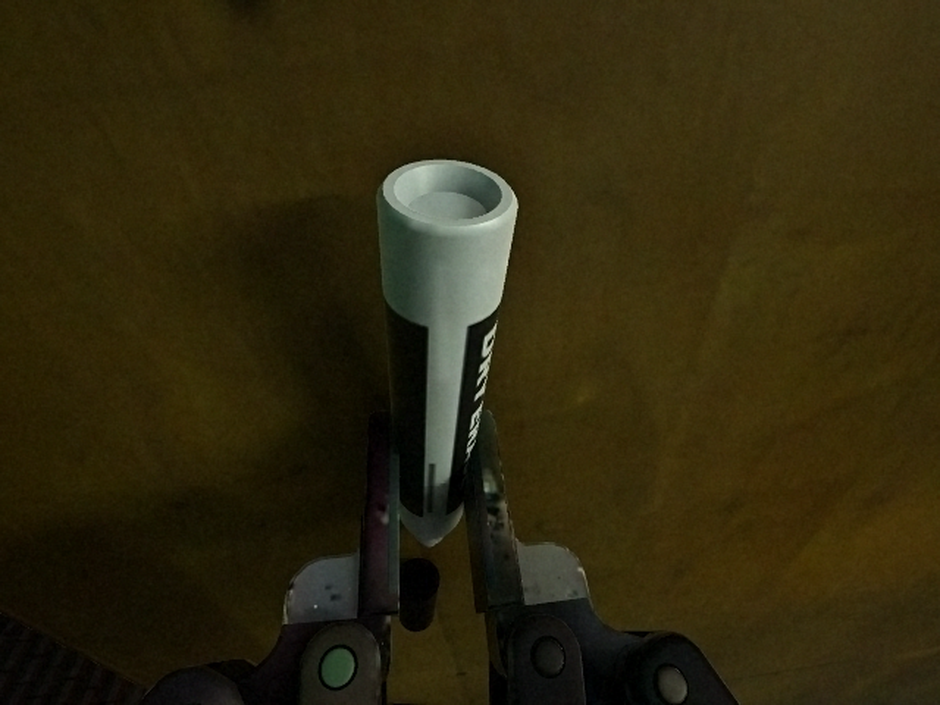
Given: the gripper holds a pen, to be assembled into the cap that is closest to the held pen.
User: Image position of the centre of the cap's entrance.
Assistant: (417, 579)
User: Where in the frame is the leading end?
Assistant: (429, 538)
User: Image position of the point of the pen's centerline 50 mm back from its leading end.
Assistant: (433, 453)
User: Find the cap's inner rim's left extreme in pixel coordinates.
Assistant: (399, 579)
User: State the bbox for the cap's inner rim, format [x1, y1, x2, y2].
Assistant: [399, 561, 435, 598]
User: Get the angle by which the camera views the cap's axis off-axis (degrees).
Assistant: 24°
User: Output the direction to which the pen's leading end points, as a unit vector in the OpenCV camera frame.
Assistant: [-0.09, 0.67, 0.74]
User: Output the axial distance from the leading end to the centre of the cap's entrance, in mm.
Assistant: 21.3 mm
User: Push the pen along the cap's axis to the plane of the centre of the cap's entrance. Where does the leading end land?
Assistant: (427, 571)
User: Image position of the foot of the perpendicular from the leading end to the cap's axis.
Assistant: (418, 546)
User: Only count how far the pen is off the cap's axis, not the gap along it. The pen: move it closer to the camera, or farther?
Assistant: Closer
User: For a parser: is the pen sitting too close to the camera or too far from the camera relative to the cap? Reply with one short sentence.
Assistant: It is too far from the camera.
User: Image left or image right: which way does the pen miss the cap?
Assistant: Image right
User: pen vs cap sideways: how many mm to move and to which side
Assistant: 3.0 mm, left
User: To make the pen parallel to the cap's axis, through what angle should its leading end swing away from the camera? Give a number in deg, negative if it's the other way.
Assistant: -8
